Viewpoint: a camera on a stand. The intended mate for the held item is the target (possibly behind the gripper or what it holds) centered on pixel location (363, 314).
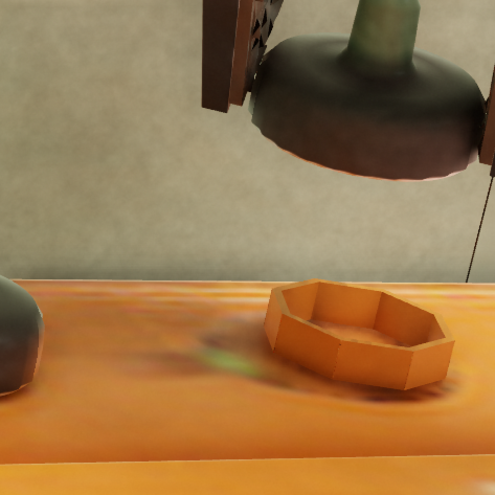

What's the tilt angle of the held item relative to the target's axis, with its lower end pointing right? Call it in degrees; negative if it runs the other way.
1
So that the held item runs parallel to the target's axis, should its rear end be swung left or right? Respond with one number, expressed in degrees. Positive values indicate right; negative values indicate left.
1
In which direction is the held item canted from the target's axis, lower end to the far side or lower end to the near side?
Far side
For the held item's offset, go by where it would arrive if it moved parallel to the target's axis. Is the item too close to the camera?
Yes.
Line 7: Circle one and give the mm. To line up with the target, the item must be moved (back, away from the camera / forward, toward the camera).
Back, away from the camera, 13.6 mm
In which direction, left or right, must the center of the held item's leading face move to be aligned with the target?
Right
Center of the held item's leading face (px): (362, 135)
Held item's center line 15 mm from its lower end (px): (381, 44)
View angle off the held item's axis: 69°
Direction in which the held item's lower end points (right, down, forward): [-0.15, 0.88, 0.45]
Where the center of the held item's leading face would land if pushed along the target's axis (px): (316, 331)
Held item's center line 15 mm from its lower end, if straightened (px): (384, 42)
